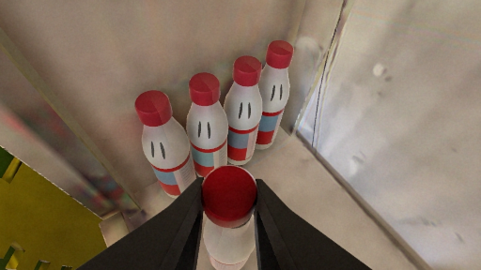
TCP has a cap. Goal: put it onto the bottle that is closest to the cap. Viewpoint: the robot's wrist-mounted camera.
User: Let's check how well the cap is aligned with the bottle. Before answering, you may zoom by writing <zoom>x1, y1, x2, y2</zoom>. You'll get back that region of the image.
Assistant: <zoom>180, 130, 300, 250</zoom>
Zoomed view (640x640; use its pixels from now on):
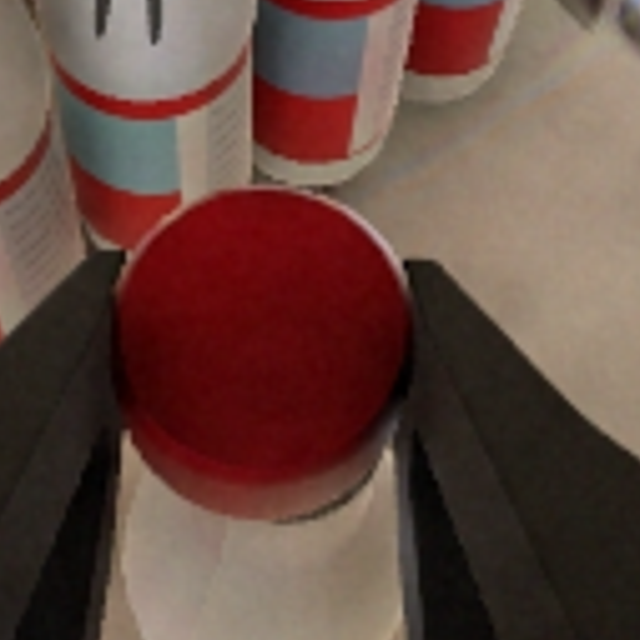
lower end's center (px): (261, 370)
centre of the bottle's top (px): (286, 419)
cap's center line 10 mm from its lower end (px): (263, 337)
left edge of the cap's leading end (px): (118, 356)
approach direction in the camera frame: [-0.06, 0.57, 0.82]
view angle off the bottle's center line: 18 deg
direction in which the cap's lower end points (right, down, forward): [-0.05, 0.49, 0.87]
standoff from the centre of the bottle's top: 24.9 mm
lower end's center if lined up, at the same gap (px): (298, 330)
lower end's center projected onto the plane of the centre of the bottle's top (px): (255, 454)
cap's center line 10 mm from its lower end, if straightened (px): (265, 327)

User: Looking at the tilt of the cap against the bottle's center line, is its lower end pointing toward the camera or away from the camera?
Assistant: away

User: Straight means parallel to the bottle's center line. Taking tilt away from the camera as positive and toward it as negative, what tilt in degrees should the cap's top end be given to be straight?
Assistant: +5°

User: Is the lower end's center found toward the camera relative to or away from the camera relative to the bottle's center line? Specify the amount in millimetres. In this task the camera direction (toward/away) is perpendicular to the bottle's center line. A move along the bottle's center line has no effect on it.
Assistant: toward, 4.0 mm
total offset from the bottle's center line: 4.9 mm
